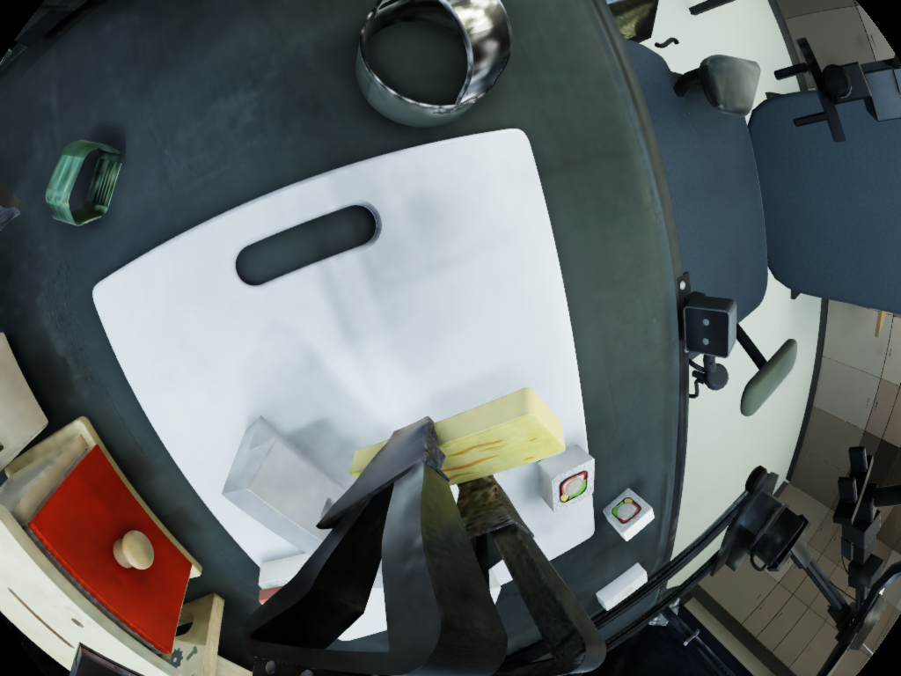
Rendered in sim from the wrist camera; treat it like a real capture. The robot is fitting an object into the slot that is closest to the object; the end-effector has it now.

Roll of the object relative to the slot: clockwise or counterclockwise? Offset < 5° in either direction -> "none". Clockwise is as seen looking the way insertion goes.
Counterclockwise
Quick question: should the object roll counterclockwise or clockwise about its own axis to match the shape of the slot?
Clockwise
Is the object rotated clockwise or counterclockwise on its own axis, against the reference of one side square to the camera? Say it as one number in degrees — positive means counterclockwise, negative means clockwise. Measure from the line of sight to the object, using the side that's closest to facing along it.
-36
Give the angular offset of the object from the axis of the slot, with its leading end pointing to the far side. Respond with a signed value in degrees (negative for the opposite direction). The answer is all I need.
-1
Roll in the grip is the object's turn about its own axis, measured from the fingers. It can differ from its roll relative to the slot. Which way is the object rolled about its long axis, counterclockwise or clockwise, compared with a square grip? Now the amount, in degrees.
6° counterclockwise
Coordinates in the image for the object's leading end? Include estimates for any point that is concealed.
(373, 476)
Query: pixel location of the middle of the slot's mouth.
(345, 522)
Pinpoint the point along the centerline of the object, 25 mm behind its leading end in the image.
(420, 463)
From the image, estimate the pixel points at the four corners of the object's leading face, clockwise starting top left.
(352, 451), (395, 477), (392, 498), (347, 474)
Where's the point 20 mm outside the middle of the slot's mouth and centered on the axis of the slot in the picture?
(374, 518)
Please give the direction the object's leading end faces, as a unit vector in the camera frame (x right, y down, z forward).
[-0.81, 0.41, 0.43]
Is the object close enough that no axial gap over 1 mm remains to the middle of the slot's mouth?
No
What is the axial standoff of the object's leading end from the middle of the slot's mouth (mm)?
28
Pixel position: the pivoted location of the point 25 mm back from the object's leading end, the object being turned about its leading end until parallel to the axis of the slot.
(419, 463)
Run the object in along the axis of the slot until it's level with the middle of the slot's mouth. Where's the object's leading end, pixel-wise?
(331, 485)
